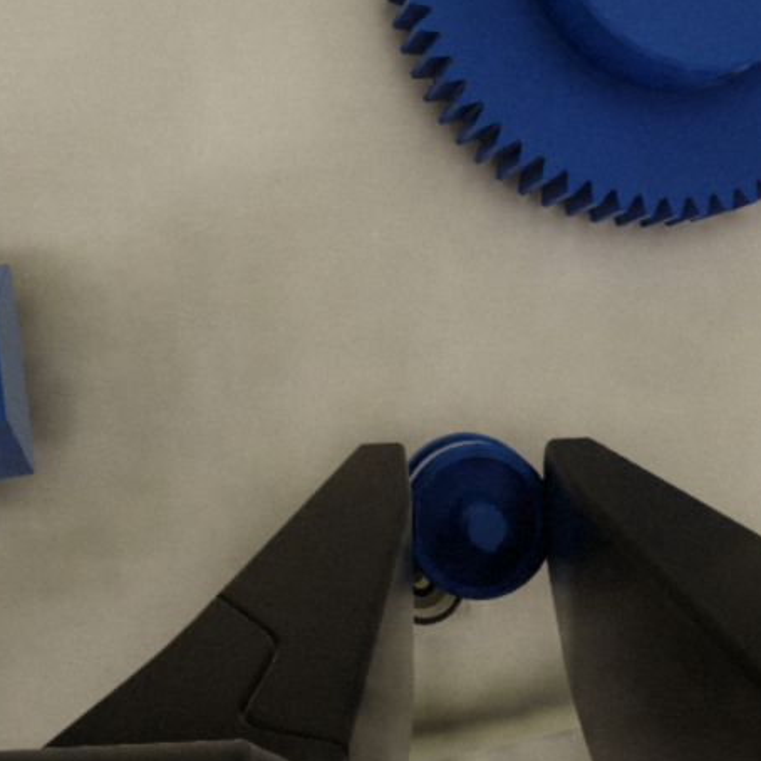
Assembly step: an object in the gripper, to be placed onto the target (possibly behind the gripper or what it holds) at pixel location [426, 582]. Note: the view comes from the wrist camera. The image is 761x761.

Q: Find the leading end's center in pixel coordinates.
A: (464, 506)
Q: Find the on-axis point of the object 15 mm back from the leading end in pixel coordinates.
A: (478, 521)
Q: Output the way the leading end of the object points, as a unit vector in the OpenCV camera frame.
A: [-0.04, 0.14, 0.99]
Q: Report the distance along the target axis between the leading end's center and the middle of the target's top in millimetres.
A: Unclear from nearly end-on: about 0 to 14 mm. A look from the side would help.
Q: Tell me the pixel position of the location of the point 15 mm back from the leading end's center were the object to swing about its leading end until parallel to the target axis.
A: (506, 522)
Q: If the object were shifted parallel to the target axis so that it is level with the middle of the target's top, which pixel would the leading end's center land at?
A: (458, 504)
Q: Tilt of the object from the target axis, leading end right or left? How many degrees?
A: 9 degrees right
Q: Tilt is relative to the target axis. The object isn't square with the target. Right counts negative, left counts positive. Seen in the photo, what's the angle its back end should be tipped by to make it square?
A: -9°
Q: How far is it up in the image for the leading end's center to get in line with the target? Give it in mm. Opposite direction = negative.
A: -8
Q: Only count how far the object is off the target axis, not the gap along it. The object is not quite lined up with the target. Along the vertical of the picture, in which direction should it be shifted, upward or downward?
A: Downward
